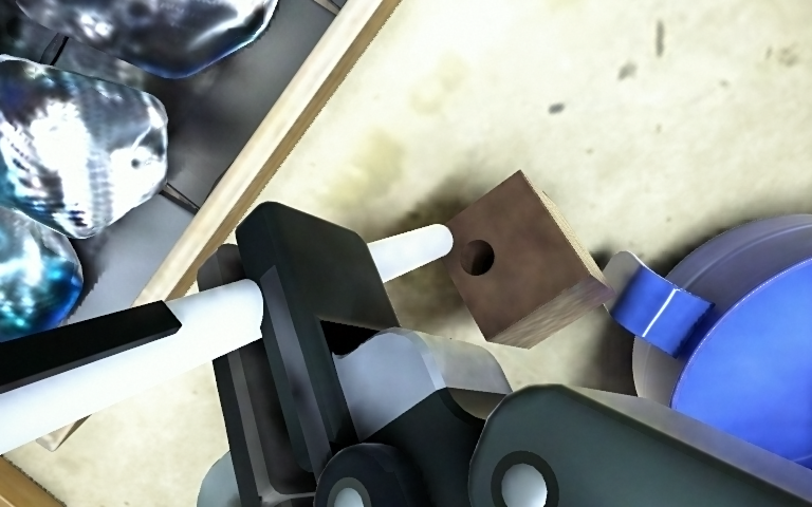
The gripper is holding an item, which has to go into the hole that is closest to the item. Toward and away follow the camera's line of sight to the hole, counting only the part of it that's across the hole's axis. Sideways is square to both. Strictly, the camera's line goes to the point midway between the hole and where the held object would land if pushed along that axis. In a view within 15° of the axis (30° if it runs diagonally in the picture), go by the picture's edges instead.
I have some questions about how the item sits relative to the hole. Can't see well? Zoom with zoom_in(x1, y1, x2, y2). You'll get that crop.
zoom_in(360, 160, 530, 330)
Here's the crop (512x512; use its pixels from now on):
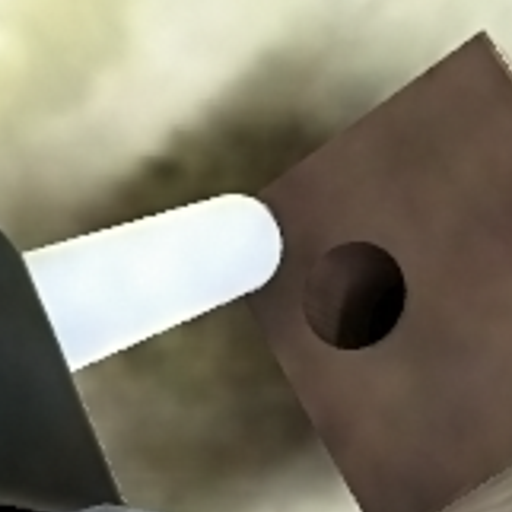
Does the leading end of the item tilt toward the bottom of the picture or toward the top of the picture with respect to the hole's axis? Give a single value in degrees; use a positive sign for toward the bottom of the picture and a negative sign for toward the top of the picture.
-15
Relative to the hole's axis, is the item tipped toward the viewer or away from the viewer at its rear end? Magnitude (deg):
Toward, 14°
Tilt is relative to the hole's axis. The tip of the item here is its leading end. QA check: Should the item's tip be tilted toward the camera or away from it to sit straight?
The tip should be tilted 14° toward the camera.
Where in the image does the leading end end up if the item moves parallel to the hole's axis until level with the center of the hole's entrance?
[258, 251]
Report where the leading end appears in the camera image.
[239, 242]
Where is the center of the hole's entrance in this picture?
[353, 295]
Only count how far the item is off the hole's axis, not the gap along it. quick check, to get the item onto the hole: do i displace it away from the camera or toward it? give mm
toward the camera, 9.6 mm
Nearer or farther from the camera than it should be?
farther
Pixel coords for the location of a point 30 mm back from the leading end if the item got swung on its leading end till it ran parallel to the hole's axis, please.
[52, 149]
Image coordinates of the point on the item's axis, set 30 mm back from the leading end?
[92, 296]
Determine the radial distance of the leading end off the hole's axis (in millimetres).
9.6 mm
